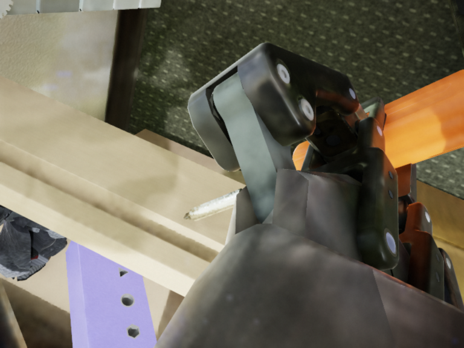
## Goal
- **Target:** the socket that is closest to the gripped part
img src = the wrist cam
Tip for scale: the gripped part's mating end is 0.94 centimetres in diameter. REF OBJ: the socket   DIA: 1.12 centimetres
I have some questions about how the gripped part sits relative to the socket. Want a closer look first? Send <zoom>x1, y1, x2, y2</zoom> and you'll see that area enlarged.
<zoom>50, 128, 270, 348</zoom>
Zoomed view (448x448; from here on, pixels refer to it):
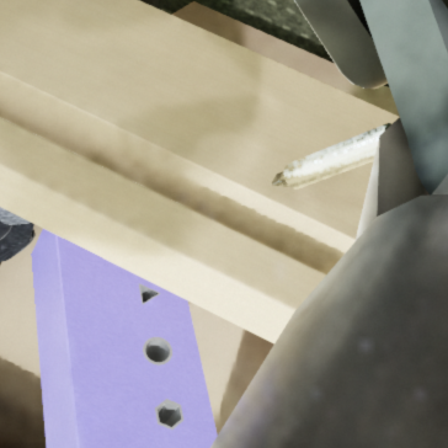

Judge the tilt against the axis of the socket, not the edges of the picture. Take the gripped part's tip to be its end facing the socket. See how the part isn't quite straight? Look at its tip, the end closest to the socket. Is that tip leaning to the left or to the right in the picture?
Left

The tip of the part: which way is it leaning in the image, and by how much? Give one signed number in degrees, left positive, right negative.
22°

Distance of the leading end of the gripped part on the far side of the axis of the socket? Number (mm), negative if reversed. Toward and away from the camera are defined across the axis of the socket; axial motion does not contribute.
-8.1

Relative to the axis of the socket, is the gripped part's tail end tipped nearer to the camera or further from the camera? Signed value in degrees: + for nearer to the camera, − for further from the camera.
11

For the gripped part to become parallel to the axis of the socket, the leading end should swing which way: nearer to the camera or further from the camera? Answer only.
nearer

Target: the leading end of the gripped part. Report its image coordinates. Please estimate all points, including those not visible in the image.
(272, 184)

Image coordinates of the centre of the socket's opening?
(157, 350)

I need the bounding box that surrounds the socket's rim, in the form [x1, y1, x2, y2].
[145, 339, 169, 362]

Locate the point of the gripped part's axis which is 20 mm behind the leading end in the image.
(310, 169)

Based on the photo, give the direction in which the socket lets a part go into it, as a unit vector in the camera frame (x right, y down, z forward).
[-0.51, 0.69, 0.52]

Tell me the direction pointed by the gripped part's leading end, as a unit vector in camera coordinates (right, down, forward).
[-0.72, 0.33, 0.61]

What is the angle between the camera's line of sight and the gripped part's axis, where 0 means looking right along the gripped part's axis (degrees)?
43

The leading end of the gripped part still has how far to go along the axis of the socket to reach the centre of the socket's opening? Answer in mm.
126.7 mm

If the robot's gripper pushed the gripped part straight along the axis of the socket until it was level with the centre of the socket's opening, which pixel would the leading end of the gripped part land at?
(145, 362)
